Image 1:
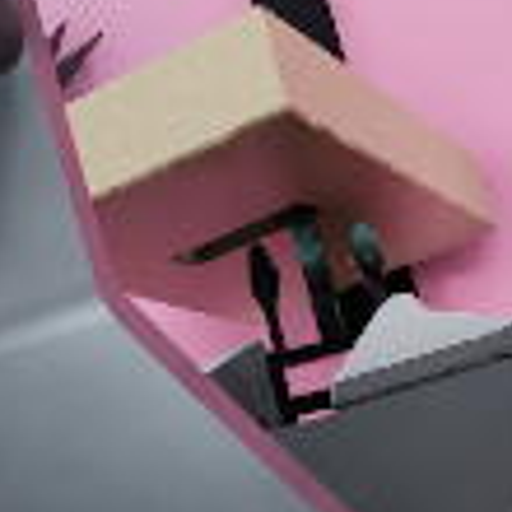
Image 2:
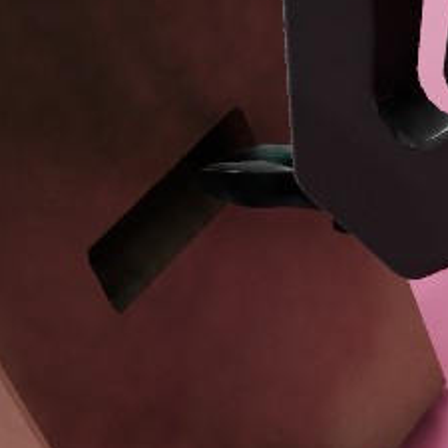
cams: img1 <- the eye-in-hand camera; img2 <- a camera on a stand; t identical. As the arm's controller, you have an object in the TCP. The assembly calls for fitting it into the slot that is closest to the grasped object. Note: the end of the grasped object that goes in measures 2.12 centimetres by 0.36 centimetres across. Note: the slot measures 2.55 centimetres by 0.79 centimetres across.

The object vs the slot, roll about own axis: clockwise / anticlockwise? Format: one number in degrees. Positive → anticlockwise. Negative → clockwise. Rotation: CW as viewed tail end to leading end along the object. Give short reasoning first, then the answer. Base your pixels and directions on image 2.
Across its leading end, its midline runs from (244, 146) to (247, 178)
Matched to the slot, that would run from (240, 148) to (252, 175)
So it's rolled about 24° clockwise
Final answer: -24

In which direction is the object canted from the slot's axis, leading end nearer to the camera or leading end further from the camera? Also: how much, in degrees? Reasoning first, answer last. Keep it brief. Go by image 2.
If it were straight, the object would be seen about 48° from end-on
It's seen about 48° from end-on
Its tail end leans 48 - 48 = 0°
Final answer: 0°

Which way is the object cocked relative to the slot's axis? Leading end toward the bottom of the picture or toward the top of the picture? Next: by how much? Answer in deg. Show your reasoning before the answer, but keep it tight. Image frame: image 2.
Leading end at (246, 162)
10 mm back along its center line: (321, 168)
If it were straight, that would be at (322, 167)
The difference has a component of 1.1 px toward the bottom of the picture
At about 10.16 px/mm, that's 1.1 / 10.16 = 0.1 mm
Its tail end leans asin(0.1 / 10) = 1° that way, so its leading end points toward the top of the picture
Final answer: Up, 1°

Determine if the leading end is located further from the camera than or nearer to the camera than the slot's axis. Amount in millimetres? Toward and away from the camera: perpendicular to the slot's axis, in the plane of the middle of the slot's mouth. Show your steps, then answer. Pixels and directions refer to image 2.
Image 2: leading end at (246, 162), slot at (180, 206)
Image 1: leading end at (302, 218), slot at (244, 235)
Let g be the gap along the axis, d the offset away from image 2's camera, and s the offset downward in image 2
s ≈ -5.0 mm
In image 2 it looks 6.3 mm out along the axis: 0.72 g + 0.7 d + 0.02 s = 6.3
In image 1 it looks 9.5 mm across the axis (right is positive): 0.97 d - 0.22 s = 9.5
Solving: g = 0.5 mm, d = 8.7 mm
Final answer: Further, 8.7 mm
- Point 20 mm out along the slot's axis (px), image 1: (275, 353)
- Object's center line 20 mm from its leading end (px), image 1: (333, 338)
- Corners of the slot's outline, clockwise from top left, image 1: (167, 260), (301, 201), (324, 211), (193, 268)
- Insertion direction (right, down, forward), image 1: [-0.28, -0.88, 0.39]
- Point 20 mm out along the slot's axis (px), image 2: (339, 222)
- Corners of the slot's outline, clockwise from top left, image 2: (84, 253), (239, 102), (265, 164), (118, 317)
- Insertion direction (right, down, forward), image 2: [-0.72, -0.12, 0.69]
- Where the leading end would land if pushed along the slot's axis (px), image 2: (241, 162)
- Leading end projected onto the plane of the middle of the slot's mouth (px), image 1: (301, 215)
